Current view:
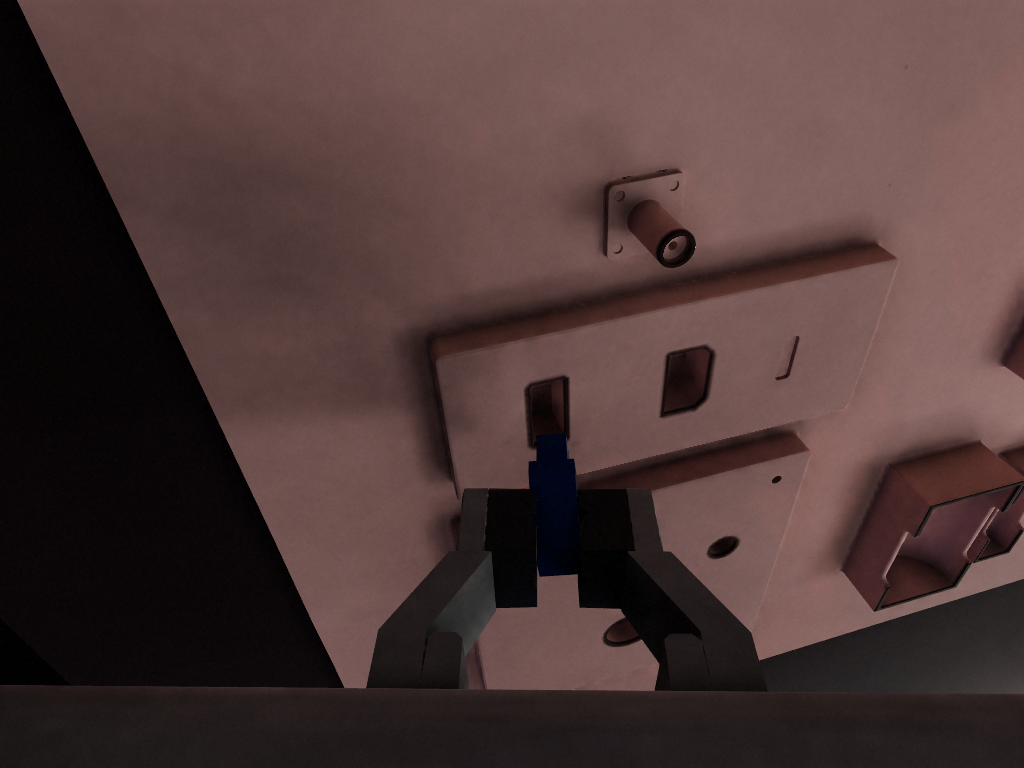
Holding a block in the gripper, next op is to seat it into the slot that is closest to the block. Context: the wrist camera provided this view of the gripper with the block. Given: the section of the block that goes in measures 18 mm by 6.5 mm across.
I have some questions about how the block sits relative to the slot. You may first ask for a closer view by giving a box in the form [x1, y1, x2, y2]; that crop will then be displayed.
[400, 320, 680, 600]
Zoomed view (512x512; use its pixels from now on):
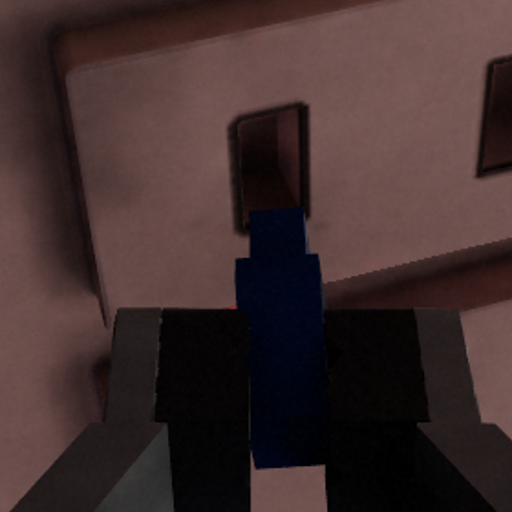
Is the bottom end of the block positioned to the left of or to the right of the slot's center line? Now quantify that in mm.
Left, 3.1 mm
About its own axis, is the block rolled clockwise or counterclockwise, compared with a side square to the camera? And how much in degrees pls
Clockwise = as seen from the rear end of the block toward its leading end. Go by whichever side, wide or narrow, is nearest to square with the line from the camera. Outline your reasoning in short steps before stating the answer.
Across its leading end, its midline runs from x=259, y=262 to x=311, y=257
Square to the camera, that would run from x=259, y=260 to x=311, y=259
So it's rolled about 6° counterclockwise
=> Counterclockwise, 6°
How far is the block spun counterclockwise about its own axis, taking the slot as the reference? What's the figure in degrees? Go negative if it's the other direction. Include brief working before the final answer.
Across its leading end, its midline runs from x=259, y=262 to x=311, y=257
Matched to the slot, that would run from x=259, y=260 to x=311, y=259
So it's rolled about 6° counterclockwise
=> 6
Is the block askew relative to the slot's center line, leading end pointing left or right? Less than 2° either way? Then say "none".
Right
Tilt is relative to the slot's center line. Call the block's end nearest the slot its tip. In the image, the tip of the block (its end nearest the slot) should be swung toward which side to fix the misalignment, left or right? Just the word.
left
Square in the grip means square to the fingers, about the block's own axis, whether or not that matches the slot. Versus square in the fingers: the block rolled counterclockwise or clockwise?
Counterclockwise
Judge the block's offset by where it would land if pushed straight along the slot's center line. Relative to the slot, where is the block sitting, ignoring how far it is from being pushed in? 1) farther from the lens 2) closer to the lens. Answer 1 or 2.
2
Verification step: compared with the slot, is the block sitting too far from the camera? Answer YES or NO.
NO
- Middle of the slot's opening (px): x=272, y=171
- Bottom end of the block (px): x=285, y=259
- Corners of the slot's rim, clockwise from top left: x=238, y=122, x=301, y=108, x=303, y=216, x=244, y=230
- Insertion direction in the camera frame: [-0.26, -0.62, 0.74]
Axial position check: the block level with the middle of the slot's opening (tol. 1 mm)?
No
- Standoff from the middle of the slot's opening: 18.6 mm
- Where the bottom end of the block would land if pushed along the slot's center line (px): x=242, y=160
